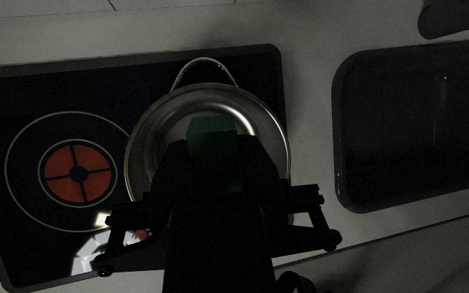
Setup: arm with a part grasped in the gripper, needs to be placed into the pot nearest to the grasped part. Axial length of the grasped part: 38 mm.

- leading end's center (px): [213, 141]
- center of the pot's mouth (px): [213, 169]
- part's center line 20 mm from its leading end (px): [214, 152]
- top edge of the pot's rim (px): [211, 87]
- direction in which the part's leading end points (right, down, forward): [-0.09, -0.34, 0.94]
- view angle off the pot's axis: 17 deg
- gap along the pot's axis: 6.2 mm
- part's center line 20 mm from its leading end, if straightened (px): [217, 147]
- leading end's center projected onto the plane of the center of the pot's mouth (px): [212, 140]
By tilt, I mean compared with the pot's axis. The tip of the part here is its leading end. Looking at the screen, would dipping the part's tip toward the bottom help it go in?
Yes
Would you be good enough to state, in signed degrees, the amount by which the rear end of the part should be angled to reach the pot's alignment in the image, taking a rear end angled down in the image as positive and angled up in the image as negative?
-9°
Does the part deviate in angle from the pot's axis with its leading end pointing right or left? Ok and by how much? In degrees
6 deg right
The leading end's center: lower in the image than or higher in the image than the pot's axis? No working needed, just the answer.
higher
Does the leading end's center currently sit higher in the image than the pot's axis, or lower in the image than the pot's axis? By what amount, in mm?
20.9 mm higher
